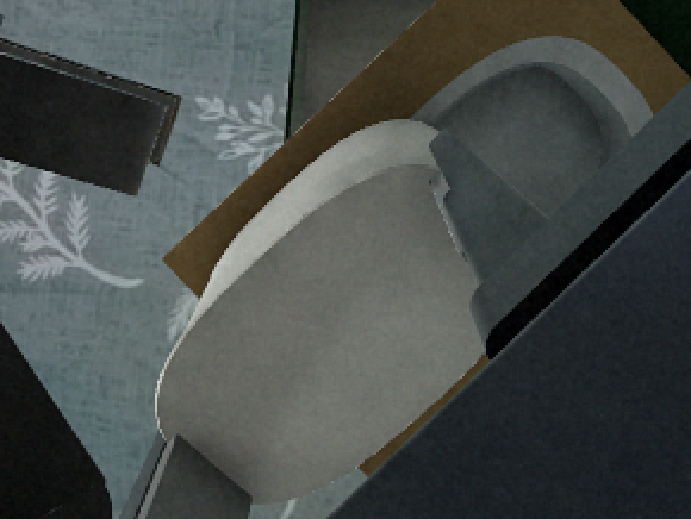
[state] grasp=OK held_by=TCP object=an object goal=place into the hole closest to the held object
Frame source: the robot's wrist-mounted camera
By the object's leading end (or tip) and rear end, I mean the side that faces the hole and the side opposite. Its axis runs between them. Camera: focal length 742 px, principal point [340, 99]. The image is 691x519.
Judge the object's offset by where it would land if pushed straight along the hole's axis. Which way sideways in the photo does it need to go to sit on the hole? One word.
right
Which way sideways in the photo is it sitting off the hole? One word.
left
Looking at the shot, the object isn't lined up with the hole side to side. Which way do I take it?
Right
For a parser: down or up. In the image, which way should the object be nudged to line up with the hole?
up
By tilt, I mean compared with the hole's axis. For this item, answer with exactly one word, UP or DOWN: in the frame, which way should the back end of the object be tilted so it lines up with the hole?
UP
